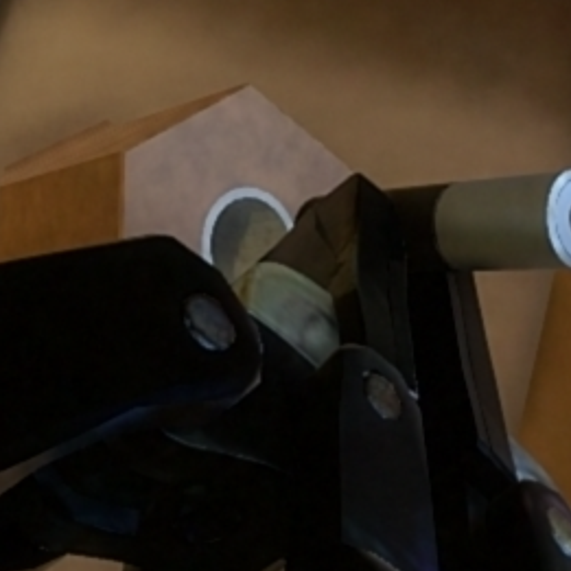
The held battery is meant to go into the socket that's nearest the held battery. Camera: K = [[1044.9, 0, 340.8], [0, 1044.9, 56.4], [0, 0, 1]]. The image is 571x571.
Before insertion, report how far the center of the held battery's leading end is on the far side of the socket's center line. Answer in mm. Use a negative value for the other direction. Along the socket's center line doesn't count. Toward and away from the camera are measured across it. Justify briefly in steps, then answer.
Leading end at (319, 234), socket at (251, 247)
Gap along the axis ≈ 23.5 mm
Pushed straight in, it lands at (220, 248)
Its miss has a component of 31.3 px to the near side
Scale that way ≈ 5.29 px/mm
Offset = 31.3 / 5.29 = 5.9 mm
Final answer: -5.9

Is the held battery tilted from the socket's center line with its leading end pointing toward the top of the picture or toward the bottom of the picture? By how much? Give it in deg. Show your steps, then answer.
Leading end at (319, 234)
30 mm back along its center line: (489, 226)
If it were straight, that would be at (485, 211)
The difference has a component of 14.8 px toward the bottom of the picture
At about 8.79 px/mm, that's 14.8 / 8.79 = 1.7 mm
Its rear end leans asin(1.7 / 30) = 3° that way, so its leading end points toward the top of the picture
Final answer: 3 degrees up
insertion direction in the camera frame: [-0.66, 0.21, 0.72]
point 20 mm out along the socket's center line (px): (335, 236)
